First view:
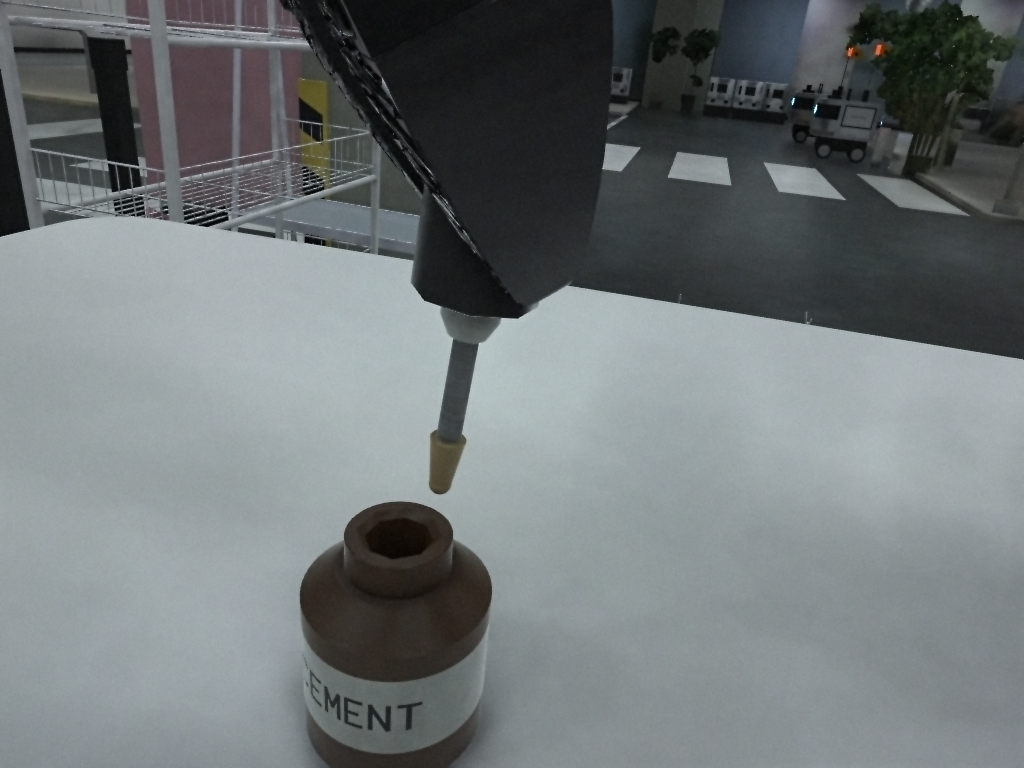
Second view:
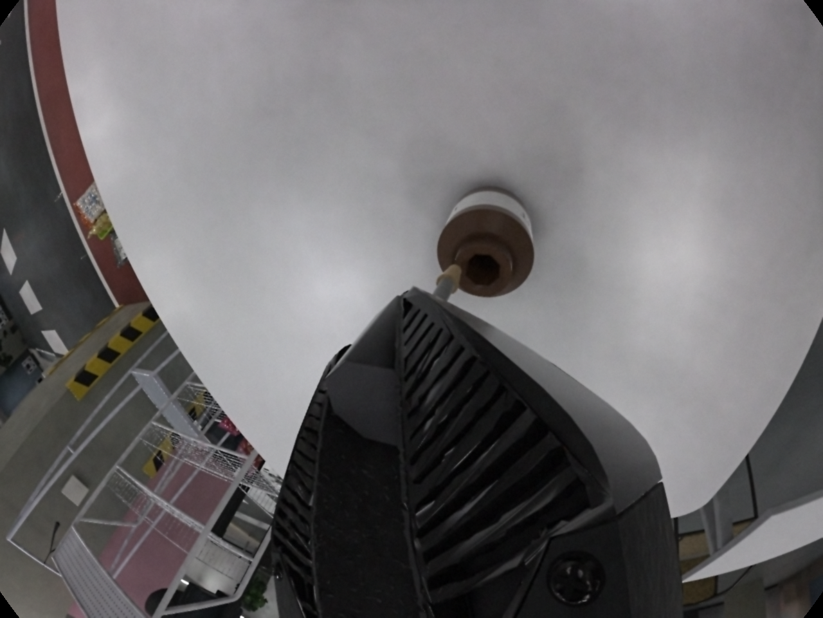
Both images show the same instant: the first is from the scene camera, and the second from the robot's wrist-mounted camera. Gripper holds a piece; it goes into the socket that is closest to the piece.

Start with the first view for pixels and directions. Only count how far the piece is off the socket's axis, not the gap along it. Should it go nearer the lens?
Yes
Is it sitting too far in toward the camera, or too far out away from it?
Too far out away from it
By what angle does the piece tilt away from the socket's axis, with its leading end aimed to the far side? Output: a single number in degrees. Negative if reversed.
-0.5
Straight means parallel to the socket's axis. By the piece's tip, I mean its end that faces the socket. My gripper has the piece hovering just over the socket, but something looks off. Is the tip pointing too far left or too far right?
Too far left.
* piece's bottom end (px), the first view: [438, 492]
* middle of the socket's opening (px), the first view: [399, 531]
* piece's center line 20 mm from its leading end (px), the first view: [453, 408]
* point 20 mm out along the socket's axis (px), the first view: [401, 447]
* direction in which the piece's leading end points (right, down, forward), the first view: [-0.19, 0.89, 0.40]
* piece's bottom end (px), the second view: [456, 268]
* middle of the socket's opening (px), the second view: [482, 272]
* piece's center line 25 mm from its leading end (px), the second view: [437, 301]
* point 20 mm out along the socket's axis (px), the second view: [476, 301]
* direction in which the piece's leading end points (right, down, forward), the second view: [0.33, -0.48, 0.81]
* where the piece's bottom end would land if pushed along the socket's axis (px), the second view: [458, 261]
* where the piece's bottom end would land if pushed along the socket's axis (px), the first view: [437, 515]
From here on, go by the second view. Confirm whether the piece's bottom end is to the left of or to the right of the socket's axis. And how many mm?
10 mm left
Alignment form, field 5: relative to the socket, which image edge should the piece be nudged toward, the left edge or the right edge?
Right edge
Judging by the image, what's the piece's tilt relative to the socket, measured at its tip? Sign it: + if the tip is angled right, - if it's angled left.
4.5°
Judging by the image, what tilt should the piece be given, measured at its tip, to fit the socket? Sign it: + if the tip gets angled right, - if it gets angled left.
-4.5°
